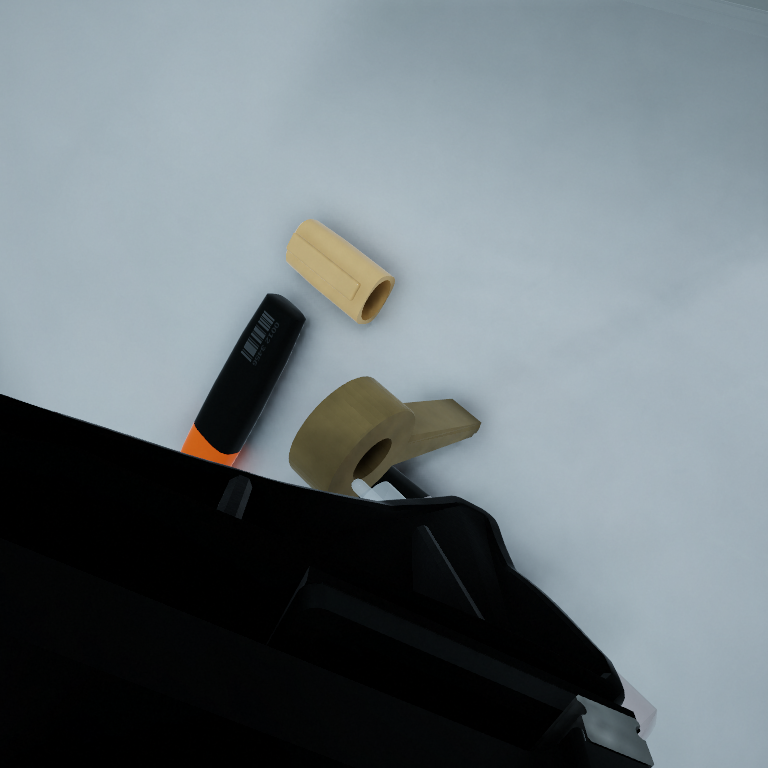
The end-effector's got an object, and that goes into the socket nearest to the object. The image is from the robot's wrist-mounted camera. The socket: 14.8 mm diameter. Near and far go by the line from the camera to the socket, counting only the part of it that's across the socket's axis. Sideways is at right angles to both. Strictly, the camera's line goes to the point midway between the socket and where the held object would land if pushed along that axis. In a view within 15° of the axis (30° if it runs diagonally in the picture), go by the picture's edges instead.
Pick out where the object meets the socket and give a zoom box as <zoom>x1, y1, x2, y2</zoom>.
<zoom>250, 410, 400, 560</zoom>
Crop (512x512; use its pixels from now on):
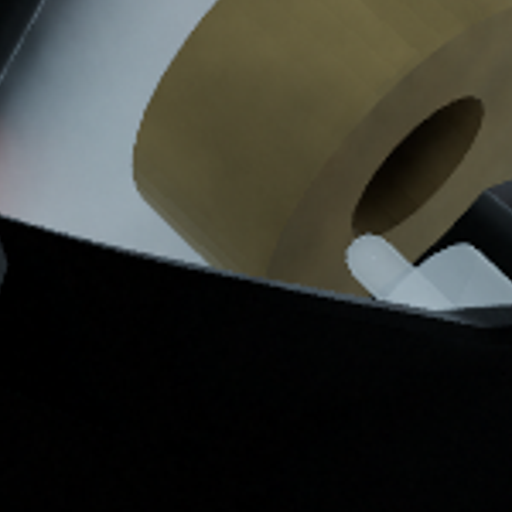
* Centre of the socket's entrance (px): [418, 168]
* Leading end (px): [354, 242]
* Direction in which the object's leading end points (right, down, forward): [-0.68, -0.58, 0.45]
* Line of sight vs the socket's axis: 70.8°
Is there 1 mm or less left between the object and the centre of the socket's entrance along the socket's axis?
Yes
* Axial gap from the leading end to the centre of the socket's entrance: 0.4 mm
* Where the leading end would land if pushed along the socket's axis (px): [351, 239]
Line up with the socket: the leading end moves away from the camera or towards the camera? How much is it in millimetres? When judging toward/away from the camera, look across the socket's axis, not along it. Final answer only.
0.3 mm away
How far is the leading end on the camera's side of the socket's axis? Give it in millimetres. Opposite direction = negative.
0.3
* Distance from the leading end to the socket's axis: 7.9 mm
